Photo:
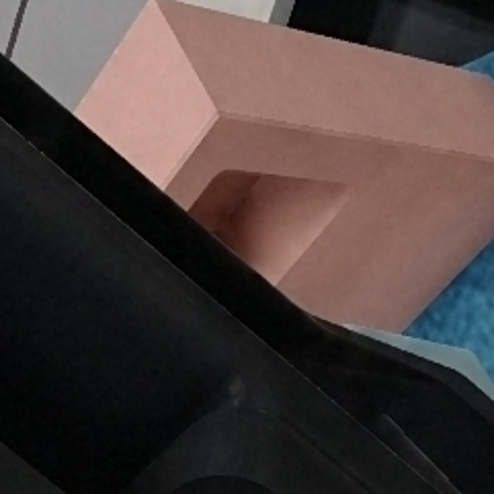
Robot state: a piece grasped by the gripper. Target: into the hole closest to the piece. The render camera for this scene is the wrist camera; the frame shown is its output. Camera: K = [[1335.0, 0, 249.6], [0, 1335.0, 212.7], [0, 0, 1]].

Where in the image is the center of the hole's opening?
[239, 244]

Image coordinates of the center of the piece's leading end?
[342, 398]

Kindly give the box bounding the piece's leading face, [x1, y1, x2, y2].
[206, 314, 474, 470]

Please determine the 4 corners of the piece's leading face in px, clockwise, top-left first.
[344, 314], [474, 344], [341, 470], [206, 454]

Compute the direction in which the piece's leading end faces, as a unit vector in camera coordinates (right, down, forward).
[-0.37, -0.71, 0.60]

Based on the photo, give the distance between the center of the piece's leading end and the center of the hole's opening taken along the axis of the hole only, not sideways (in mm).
32

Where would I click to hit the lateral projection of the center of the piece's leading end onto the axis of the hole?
[344, 440]

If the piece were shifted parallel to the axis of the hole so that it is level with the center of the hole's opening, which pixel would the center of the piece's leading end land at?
[231, 195]

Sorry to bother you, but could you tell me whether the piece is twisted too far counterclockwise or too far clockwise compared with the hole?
Clockwise

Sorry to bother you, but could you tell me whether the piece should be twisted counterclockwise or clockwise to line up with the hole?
Counterclockwise

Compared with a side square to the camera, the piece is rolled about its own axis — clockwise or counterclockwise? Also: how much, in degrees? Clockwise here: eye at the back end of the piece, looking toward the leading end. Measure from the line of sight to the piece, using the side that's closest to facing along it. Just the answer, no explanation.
32° counterclockwise

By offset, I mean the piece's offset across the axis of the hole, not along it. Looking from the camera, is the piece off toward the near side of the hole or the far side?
Near side

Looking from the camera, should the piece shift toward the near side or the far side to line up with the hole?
Far side

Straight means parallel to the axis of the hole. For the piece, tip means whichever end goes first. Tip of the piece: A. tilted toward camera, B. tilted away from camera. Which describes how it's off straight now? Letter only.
B

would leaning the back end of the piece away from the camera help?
yes
